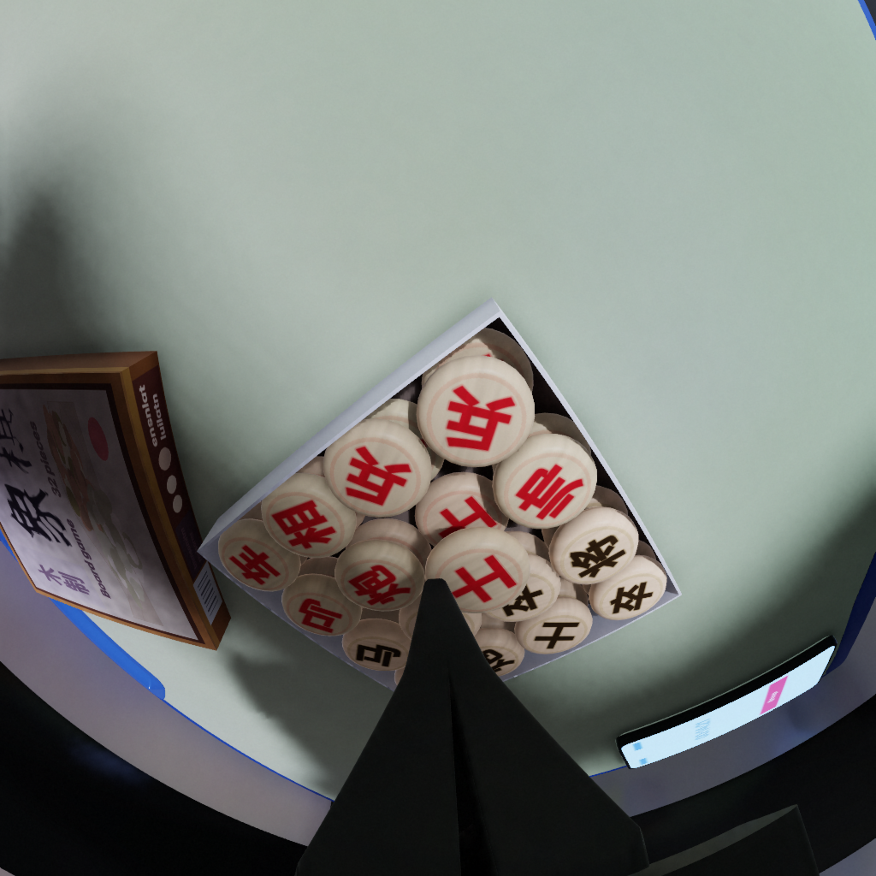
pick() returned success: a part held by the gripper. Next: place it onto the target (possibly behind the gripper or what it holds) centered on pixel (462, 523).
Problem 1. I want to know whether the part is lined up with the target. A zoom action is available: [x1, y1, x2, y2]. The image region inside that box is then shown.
[370, 420, 560, 610]
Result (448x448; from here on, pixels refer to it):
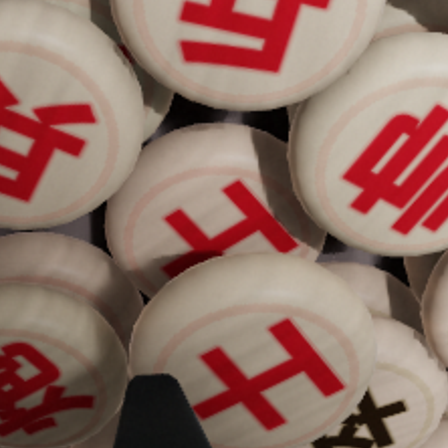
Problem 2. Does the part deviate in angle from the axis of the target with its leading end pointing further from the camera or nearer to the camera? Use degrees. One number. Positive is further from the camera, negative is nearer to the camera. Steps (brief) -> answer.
Leading end at (250, 334)
10 mm back along its center line: (257, 396)
If it were straight, that would be at (255, 400)
The difference has a component of 3.4 px nearer to the camera
At about 6.36 px/mm, that's 3.4 / 6.36 = 0.5 mm
Its tail end leans asin(0.5 / 10) = 3° that way, so its leading end points further from the camera
Final answer: 3
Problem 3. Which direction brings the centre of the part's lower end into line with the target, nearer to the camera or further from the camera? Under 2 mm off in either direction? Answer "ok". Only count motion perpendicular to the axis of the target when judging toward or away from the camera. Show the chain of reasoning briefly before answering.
Leading end at (250, 334), target at (217, 243)
Gap along the axis ≈ 11.0 mm
Pushed straight on, it lands at (246, 270)
Its miss has a component of 28.8 px further from the camera
Scale that way ≈ 6.45 px/mm
Offset = 28.8 / 6.45 = 4.5 mm
Final answer: nearer
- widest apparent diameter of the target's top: 212 px
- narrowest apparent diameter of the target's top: 163 px
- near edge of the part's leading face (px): (246, 243)
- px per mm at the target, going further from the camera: 6.6
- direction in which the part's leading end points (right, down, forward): [0.00, -0.42, 0.91]
